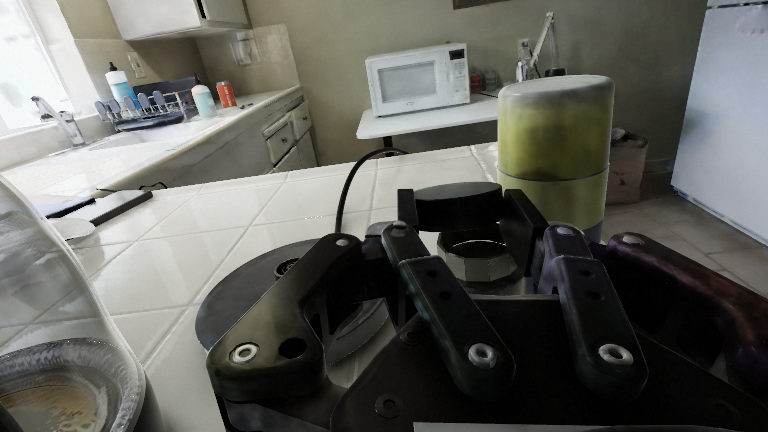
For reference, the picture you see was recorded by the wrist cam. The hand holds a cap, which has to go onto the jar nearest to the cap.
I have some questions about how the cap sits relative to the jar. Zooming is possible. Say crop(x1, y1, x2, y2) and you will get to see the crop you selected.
crop(340, 130, 550, 340)
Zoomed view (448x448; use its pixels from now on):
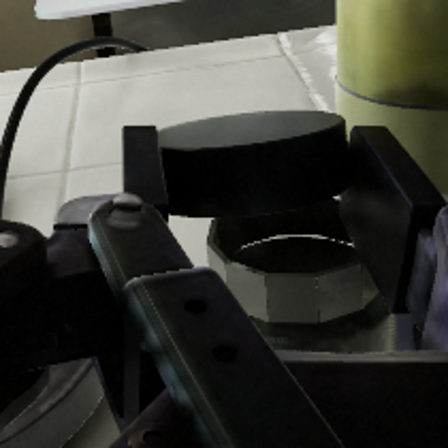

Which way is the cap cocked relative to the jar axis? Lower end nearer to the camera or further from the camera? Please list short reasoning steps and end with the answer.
If it were straight, the cap would be seen about 63° from end-on
It's seen about 76° from end-on
Its tail end leans 76 - 63 = 13° further from the camera, so its lower end points nearer to the camera
So: Nearer

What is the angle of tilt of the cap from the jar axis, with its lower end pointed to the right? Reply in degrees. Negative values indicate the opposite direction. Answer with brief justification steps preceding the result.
Lower end at [245, 191]
10 mm back along its center line: [240, 147]
If it were straight, that would be at [242, 150]
The difference has a component of 1.4 px to the left
At about 4.7 px/mm, that's 1.4 / 4.7 = 0.3 mm
Its tail end leans asin(0.3 / 10) = 2° that way, so its lower end points to the right
So: 2

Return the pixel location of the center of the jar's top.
[294, 230]

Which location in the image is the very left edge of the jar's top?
[206, 234]

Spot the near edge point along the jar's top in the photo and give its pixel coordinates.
[299, 278]

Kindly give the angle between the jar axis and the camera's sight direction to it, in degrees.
60

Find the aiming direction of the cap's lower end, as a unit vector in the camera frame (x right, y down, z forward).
[0.14, 0.97, 0.21]

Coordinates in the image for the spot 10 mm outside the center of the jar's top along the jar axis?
[292, 189]

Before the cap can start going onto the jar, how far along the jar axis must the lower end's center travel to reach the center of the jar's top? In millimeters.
9.3 mm

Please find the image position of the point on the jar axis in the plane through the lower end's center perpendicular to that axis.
[292, 192]

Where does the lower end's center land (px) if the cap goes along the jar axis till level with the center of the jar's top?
[248, 228]
